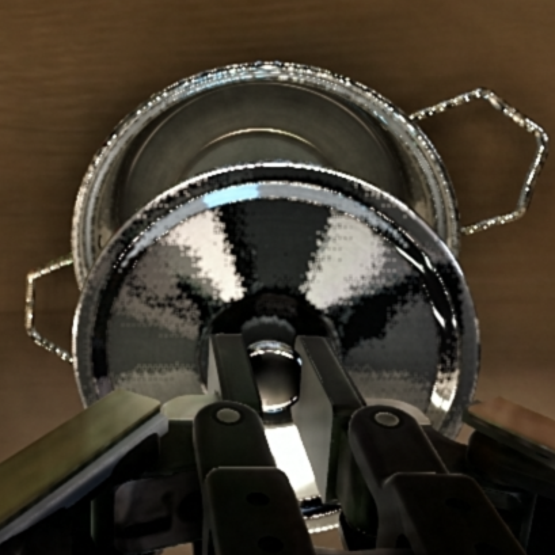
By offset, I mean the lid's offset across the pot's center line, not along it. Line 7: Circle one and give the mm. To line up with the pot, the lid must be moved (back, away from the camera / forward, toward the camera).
Forward, toward the camera, 18.8 mm
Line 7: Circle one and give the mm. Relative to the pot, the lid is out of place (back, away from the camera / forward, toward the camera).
Back, away from the camera, 18.8 mm
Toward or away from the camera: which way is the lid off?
Away from the camera
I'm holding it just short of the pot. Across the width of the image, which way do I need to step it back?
To the left.
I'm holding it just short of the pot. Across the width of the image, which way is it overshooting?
To the right.
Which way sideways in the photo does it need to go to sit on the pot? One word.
left
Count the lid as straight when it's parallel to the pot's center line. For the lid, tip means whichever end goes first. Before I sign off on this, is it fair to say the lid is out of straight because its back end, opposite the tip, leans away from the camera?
No
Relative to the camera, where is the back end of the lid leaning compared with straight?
Toward the camera
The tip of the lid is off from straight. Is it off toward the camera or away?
away
